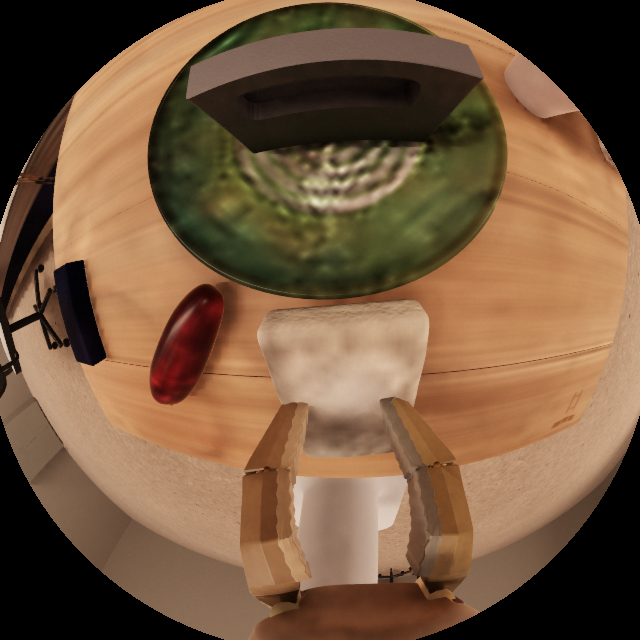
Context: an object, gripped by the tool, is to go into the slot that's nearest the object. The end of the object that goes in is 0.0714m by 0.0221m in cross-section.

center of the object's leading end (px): [342, 310]
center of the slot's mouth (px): [328, 94]
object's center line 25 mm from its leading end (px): [345, 358]
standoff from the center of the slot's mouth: 92 mm
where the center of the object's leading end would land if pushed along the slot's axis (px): [322, 97]
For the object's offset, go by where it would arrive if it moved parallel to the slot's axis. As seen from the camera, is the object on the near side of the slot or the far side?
far
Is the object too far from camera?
Yes
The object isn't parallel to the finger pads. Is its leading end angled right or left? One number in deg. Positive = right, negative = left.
-2
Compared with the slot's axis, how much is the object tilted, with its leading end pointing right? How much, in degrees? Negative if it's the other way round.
-1
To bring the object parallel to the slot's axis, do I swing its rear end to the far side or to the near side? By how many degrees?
11° to the near side
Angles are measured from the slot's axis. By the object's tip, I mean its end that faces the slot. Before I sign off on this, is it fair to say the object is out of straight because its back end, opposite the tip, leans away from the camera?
Yes
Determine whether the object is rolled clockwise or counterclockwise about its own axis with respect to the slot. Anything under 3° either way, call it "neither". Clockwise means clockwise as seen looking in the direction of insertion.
neither
